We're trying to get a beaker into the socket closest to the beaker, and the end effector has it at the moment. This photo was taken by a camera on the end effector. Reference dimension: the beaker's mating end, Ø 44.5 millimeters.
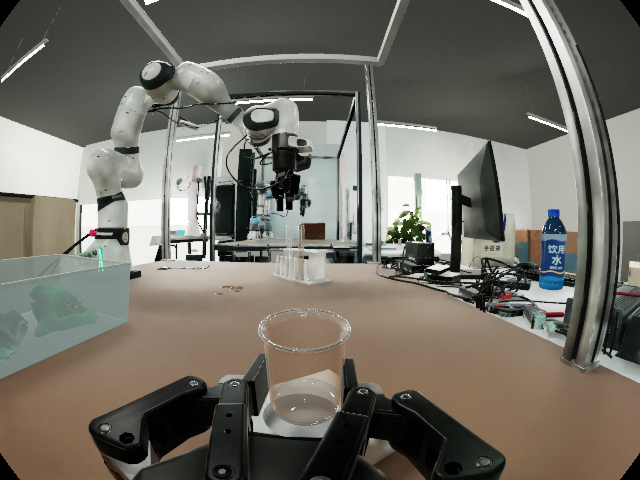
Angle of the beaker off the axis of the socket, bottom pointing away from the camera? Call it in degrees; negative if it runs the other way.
8
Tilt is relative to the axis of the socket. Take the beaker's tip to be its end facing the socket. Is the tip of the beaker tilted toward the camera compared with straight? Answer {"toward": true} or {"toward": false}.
{"toward": false}
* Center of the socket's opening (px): [301, 413]
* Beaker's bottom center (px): [306, 403]
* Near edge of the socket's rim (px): [301, 438]
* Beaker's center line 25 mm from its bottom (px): [305, 374]
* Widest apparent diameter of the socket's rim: 77 px
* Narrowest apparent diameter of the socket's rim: 45 px
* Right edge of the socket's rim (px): [339, 412]
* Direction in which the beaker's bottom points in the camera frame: [-0.01, 0.99, 0.16]
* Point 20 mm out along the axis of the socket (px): [300, 389]
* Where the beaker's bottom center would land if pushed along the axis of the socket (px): [306, 413]
